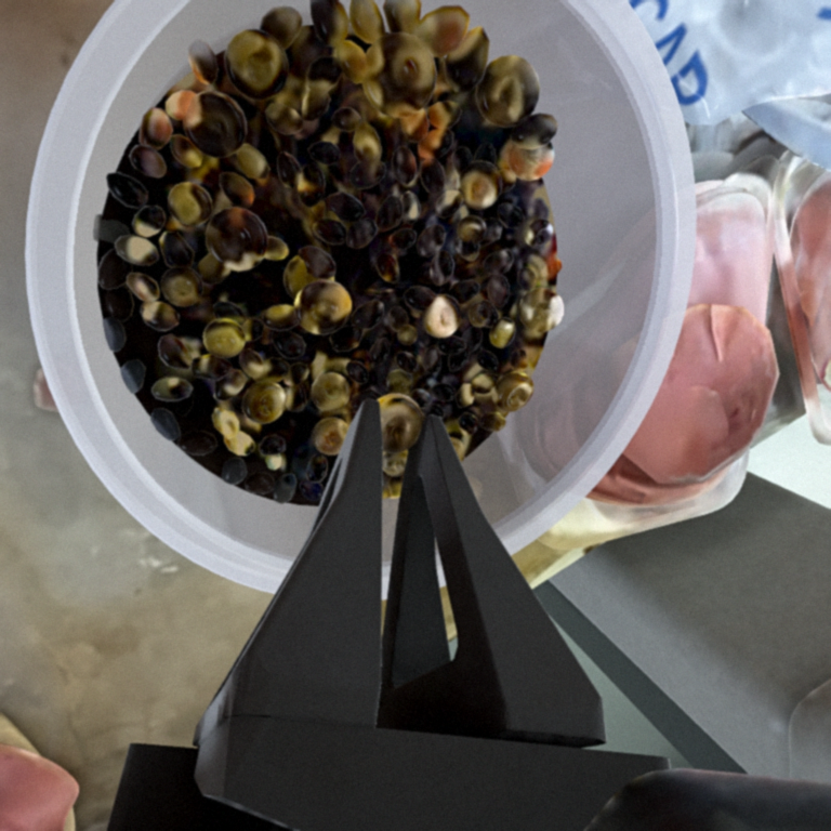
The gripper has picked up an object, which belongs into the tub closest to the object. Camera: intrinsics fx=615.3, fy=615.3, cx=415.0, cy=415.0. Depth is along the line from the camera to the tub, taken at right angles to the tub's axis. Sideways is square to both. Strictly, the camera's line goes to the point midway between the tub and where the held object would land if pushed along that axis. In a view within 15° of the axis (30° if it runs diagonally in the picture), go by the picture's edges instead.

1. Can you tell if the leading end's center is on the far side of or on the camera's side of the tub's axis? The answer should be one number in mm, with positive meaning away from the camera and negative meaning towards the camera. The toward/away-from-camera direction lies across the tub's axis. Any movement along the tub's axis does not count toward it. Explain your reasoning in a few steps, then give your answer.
Leading end at x=390, y=418, tub at x=426, y=301
Gap along the axis ≈ 22.5 mm
Pushed straight in, it lands at x=364, y=394
Its miss has a component of 4.4 px towards the camera
Scale that way ≈ 3.21 px/mm
Offset = 4.4 / 3.21 = 1.4 mm
=> -1.4

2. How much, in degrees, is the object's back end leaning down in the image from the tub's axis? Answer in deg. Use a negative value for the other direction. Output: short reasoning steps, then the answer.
Leading end at x=390, y=418
10 mm back along its center line: x=403, y=433
If it were straight, that would be at x=404, y=431
The difference has a component of 2.2 px down in the image
At about 4.12 px/mm, that's 2.2 / 4.12 = 0.5 mm
Its back end leans asin(0.5 / 10) = 3° that way, so its leading end points up in the image
=> +3

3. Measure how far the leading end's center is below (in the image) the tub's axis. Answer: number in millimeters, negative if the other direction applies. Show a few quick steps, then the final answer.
Leading end at x=390, y=418, tub at x=426, y=301
Gap along the axis ≈ 22.5 mm
Pushed straight in, it lands at x=364, y=394
Its miss has a component of 112.1 px down in the image
Scale that way ≈ 3.5 px/mm
Offset = 112.1 / 3.5 = 32.0 mm
=> +32.0

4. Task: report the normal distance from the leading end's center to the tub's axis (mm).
32.0 mm
